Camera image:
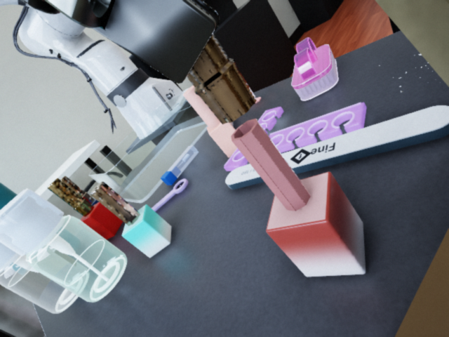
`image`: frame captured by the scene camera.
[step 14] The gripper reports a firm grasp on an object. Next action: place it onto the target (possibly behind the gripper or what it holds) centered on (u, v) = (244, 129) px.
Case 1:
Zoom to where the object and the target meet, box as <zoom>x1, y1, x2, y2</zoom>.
<zoom>150, 20, 270, 140</zoom>
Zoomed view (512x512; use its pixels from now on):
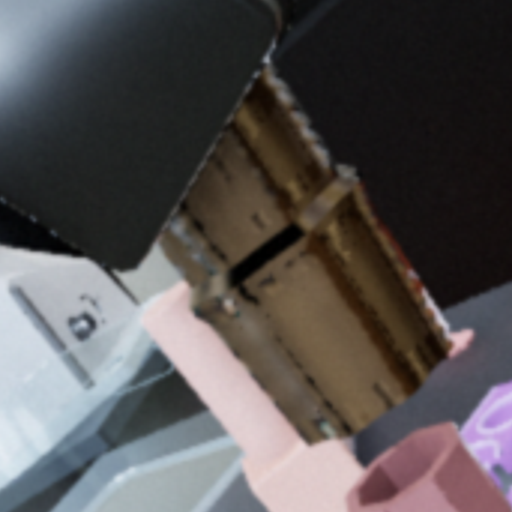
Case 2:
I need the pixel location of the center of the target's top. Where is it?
(400, 468)
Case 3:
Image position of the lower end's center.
(377, 385)
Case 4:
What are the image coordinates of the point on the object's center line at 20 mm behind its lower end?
(243, 197)
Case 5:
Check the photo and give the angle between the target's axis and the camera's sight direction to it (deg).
69 degrees
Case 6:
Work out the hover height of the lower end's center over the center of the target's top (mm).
7.9 mm
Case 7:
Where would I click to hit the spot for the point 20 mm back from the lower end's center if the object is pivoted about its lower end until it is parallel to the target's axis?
(240, 199)
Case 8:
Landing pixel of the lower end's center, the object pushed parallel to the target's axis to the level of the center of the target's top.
(425, 450)
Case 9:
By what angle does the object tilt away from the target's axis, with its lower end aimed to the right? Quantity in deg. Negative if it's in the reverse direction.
-1
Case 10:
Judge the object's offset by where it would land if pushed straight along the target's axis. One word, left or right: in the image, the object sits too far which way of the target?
right
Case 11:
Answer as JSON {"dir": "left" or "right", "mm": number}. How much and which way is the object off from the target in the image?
{"dir": "right", "mm": 2.8}
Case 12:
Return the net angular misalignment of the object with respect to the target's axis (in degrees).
1 degree
